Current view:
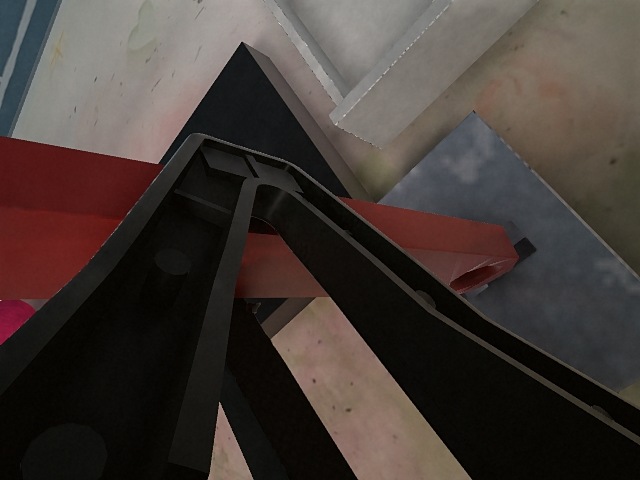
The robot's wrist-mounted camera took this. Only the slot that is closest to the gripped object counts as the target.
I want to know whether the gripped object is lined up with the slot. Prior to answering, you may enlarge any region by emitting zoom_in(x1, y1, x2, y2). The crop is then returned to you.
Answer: zoom_in(370, 170, 550, 350)
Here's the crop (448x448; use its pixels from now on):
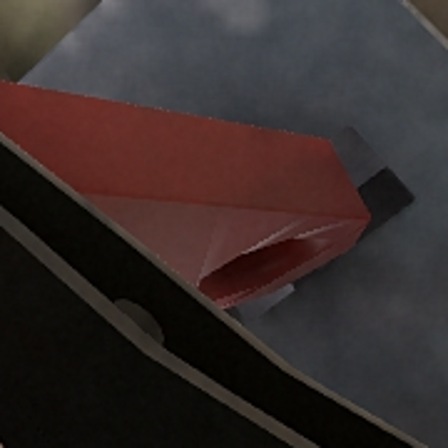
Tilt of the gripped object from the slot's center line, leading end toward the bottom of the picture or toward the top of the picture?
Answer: Up
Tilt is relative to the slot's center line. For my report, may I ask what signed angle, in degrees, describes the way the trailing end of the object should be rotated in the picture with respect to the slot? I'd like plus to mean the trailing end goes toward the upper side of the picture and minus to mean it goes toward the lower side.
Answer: +2°
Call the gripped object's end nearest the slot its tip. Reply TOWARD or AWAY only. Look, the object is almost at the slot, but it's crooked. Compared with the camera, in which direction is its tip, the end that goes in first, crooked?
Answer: TOWARD
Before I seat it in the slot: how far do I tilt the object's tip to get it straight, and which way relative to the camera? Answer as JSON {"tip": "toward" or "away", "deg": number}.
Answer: {"tip": "away", "deg": 14}
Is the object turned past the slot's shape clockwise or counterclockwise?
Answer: clockwise
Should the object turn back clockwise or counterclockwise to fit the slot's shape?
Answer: counterclockwise
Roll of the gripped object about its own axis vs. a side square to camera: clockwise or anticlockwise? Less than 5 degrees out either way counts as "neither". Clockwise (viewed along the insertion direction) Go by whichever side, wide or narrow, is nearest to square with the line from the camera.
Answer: Anticlockwise
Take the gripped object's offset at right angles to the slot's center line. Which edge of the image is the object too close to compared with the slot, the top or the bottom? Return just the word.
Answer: bottom
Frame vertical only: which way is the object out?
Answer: Toward the bottom
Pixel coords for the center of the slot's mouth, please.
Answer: (298, 225)
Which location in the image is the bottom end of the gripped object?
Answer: (292, 232)
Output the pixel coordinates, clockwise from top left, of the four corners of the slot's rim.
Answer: (192, 249), (349, 123), (417, 199), (248, 323)
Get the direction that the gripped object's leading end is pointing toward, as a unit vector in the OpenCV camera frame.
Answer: [0.78, 0.07, 0.62]
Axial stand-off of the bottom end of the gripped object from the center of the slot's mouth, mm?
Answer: 2.0 mm
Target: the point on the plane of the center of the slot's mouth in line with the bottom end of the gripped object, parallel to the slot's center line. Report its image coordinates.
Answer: (298, 232)
